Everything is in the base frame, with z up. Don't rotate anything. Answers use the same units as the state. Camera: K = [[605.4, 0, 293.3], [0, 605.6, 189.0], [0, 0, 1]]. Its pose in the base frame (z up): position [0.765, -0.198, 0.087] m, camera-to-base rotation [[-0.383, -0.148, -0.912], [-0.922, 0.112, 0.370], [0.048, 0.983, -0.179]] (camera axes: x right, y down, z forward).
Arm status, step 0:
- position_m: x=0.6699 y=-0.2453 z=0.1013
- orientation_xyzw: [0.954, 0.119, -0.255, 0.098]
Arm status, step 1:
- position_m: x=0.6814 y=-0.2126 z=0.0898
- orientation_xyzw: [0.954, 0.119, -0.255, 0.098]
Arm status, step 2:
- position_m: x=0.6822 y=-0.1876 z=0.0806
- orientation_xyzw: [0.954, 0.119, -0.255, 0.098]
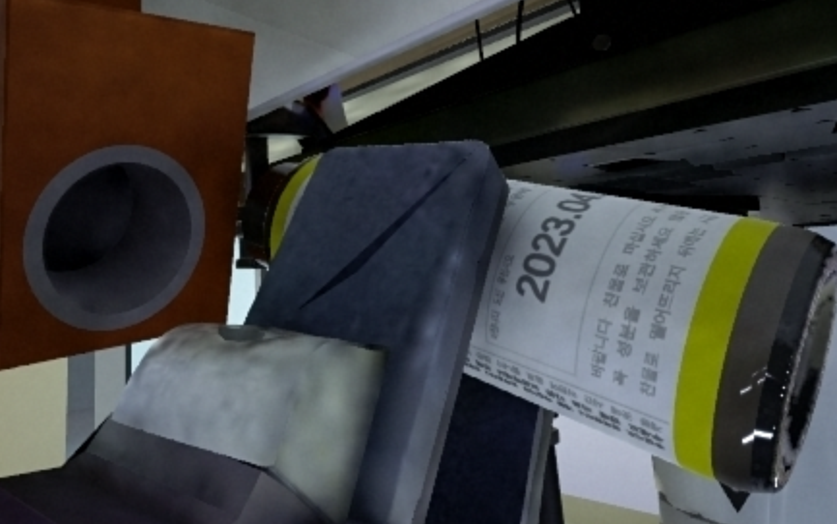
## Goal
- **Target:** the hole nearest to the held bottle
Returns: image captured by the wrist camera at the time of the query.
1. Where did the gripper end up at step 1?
x=0.6814 y=-0.2126 z=0.0898

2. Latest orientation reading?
[0.954, 0.119, -0.255, 0.098]

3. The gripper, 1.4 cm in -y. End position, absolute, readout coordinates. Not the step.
x=0.6822 y=-0.2016 z=0.0806
